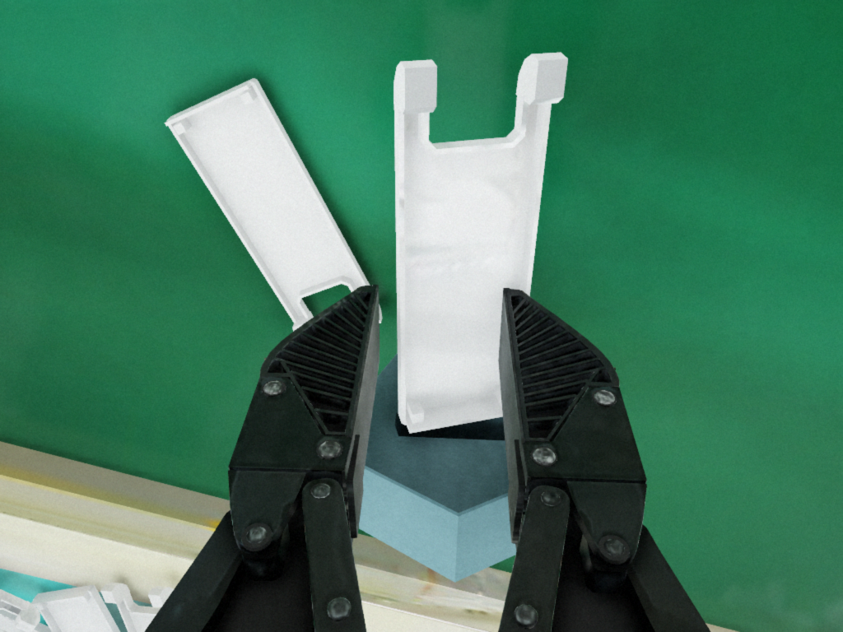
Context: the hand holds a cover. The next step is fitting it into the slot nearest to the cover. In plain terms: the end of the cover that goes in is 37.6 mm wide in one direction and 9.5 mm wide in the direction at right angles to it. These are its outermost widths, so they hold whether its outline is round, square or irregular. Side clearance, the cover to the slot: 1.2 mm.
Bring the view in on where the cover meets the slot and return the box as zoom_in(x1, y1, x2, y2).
zoom_in(120, 0, 640, 520)
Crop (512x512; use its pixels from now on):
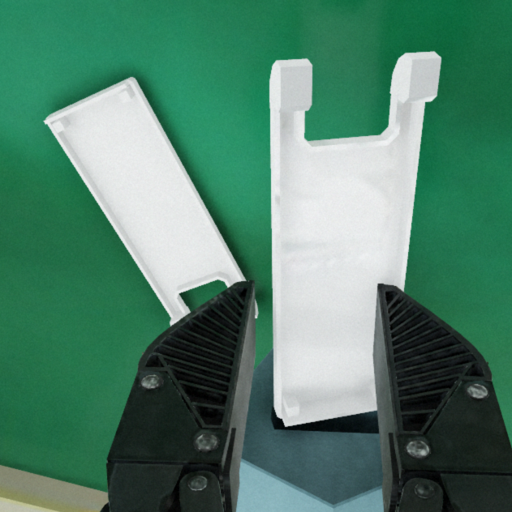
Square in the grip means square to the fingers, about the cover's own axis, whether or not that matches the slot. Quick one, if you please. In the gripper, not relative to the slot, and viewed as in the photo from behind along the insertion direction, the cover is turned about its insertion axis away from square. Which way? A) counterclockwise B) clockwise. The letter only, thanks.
A
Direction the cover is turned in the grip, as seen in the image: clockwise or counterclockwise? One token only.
counterclockwise
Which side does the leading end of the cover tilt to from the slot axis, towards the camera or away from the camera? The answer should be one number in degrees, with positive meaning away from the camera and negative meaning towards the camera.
0
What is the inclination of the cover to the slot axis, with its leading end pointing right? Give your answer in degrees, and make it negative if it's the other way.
0
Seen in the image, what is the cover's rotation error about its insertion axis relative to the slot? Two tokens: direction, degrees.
anticlockwise 18
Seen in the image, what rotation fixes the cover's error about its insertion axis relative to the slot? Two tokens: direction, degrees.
clockwise 18
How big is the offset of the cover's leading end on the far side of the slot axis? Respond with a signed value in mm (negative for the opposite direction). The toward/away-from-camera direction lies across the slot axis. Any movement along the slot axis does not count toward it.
+1.7
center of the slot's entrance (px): (334, 418)
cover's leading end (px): (334, 407)
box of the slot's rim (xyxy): [270, 403, 397, 434]
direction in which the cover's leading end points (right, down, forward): [-0.01, 0.83, 0.55]
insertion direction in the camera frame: [-0.01, 0.83, 0.56]
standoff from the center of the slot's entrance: 3.3 mm
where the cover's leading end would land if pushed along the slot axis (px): (334, 414)
